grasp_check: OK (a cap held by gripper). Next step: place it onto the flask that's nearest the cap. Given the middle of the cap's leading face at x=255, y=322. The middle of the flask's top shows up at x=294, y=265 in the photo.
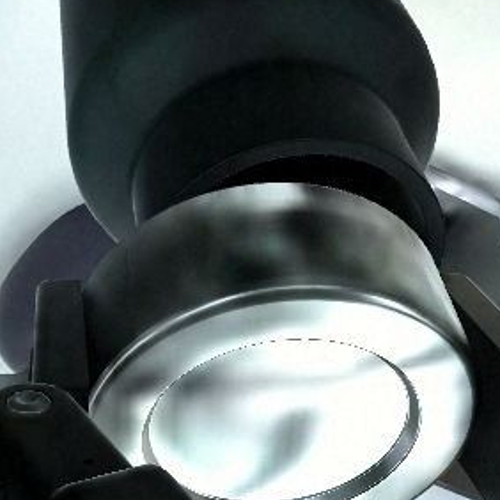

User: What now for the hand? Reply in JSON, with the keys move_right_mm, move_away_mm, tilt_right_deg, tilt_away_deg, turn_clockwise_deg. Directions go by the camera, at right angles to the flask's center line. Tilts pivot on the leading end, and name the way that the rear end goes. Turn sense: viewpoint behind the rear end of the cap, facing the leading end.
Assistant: {"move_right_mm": 8.3, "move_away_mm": -2.0, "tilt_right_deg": 1, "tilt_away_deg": -2, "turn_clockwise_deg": 0}
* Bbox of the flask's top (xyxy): [143, 139, 447, 371]
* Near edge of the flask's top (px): x=262, y=145
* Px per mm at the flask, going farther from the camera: 4.6
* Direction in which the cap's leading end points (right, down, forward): [-0.03, -0.61, 0.79]
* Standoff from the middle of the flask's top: 8.3 mm
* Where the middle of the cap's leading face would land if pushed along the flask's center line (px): x=246, y=287
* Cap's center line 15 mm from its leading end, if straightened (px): x=273, y=394
